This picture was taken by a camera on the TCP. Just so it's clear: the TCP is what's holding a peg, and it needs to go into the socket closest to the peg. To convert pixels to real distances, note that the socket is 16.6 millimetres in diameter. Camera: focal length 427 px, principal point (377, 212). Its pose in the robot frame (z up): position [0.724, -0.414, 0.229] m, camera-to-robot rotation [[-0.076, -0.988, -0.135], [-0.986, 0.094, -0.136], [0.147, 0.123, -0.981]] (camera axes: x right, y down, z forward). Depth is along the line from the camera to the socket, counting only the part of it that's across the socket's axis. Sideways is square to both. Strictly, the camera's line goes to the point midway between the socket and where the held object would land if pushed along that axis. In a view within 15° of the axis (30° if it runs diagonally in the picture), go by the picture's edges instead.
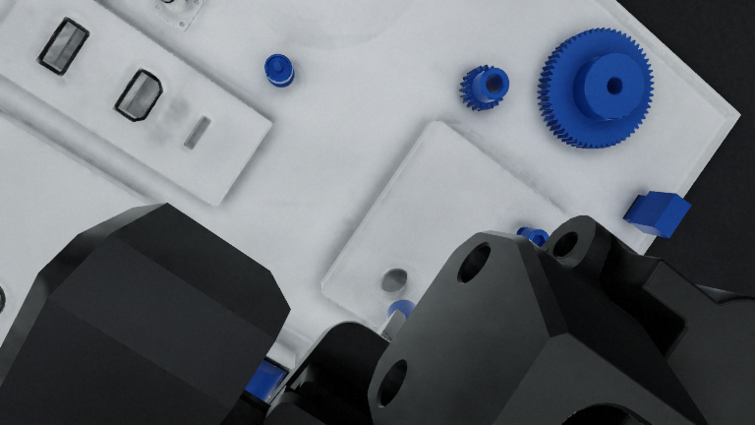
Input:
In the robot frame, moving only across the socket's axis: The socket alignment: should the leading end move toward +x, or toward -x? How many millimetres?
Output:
8.3 mm +x

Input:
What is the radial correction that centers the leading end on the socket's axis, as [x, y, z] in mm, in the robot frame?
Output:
[8.3, -1.8, 0.0]

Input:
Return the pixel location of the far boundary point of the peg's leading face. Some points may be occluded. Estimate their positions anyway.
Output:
(411, 328)

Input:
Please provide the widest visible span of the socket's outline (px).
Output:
33

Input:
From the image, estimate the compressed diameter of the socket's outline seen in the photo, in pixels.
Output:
31

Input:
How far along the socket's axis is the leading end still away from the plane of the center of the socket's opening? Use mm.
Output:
21.2 mm

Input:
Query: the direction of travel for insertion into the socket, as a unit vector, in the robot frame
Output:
[0.00, 0.00, -1.00]

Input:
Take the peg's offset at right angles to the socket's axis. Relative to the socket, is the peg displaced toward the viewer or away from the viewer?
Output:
Away from the viewer

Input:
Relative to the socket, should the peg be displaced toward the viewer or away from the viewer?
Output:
Toward the viewer

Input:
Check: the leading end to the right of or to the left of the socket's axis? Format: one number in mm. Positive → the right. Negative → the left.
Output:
-5.3

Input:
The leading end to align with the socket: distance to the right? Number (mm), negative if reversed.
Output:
+5.3

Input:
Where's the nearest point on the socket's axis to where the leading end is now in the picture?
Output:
(405, 297)

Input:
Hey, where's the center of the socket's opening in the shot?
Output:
(396, 284)

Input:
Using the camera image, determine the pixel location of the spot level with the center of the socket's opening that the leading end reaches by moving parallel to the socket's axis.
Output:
(394, 300)

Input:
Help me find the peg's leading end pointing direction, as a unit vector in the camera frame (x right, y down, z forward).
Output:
[-0.05, -0.16, 0.99]

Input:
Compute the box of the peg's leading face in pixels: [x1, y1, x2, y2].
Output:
[386, 299, 419, 330]

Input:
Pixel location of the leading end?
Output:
(402, 315)
